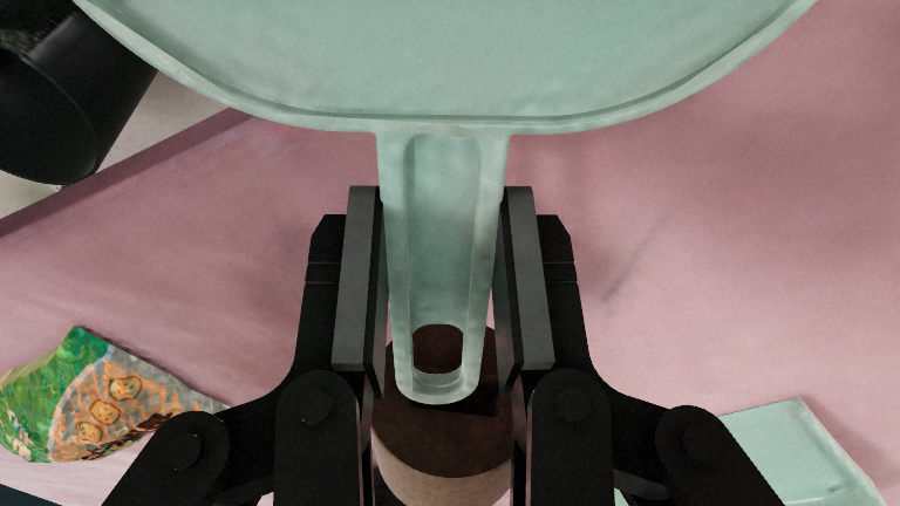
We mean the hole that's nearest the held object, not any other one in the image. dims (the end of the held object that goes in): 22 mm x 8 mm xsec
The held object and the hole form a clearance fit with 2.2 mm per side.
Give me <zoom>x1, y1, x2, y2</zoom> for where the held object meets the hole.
<zoom>200, 60, 580, 440</zoom>
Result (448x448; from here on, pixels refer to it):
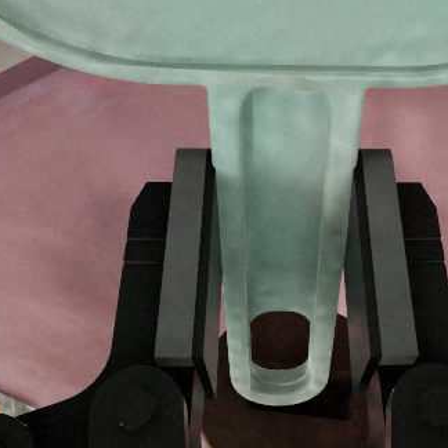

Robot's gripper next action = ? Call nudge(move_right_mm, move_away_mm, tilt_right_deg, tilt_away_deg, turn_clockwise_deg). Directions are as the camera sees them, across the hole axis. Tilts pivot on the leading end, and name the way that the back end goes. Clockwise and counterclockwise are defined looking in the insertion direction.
nudge(4.2, 2.1, 0, -11, 8)

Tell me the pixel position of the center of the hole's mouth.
[297, 389]

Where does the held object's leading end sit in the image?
[278, 393]

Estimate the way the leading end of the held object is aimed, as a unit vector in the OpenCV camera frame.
[-0.03, 0.77, 0.63]

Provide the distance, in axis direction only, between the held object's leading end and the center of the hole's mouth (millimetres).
2 mm

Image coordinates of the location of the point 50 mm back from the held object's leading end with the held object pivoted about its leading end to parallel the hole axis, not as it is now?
[281, 262]

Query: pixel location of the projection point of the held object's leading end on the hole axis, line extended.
[297, 385]

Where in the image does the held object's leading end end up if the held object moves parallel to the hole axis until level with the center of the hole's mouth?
[278, 397]

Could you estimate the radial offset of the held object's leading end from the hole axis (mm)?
5 mm
